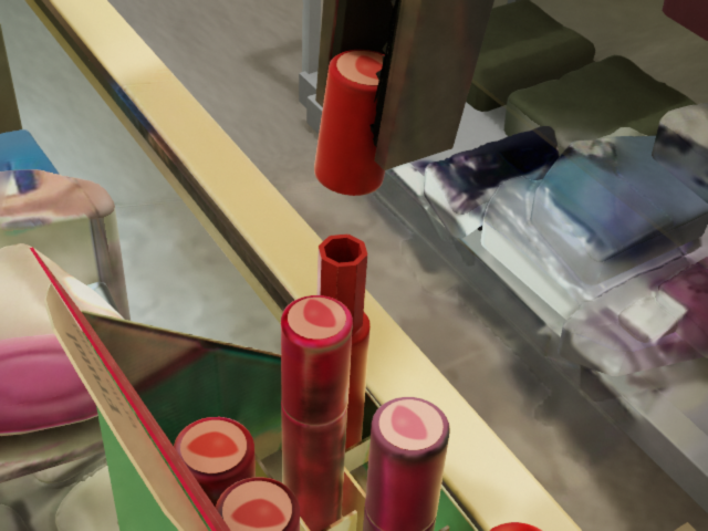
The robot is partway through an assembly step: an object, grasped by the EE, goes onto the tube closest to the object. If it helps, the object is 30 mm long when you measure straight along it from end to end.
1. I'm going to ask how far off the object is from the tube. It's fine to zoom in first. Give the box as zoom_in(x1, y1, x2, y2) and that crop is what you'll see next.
zoom_in(230, 40, 500, 310)
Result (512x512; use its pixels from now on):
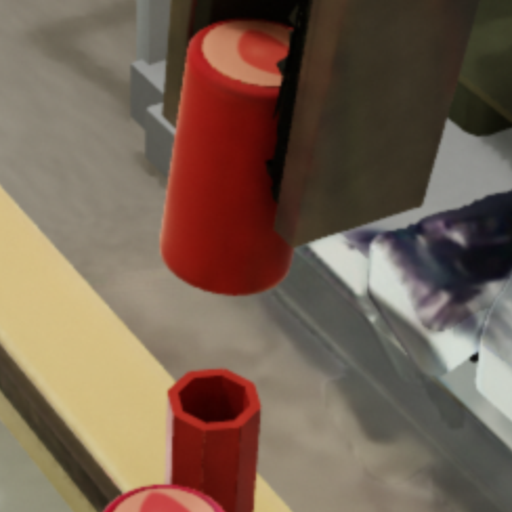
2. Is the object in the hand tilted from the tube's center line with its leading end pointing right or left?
left
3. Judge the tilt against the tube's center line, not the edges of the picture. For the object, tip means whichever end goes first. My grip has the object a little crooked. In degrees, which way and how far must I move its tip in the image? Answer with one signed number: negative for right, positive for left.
-6°
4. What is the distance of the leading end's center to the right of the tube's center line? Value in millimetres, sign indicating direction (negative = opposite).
1
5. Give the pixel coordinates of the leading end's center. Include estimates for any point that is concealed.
(224, 255)
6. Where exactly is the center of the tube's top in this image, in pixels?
(214, 398)
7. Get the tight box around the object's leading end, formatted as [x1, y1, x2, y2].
[158, 215, 290, 297]
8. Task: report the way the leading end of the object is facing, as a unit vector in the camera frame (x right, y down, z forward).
[-0.14, 0.73, 0.67]
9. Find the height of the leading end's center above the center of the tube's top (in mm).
25
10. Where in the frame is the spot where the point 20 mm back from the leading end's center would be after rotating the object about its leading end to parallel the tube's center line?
(231, 124)
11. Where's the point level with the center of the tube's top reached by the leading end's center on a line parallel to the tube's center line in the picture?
(218, 400)
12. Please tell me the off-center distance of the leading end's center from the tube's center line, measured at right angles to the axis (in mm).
1
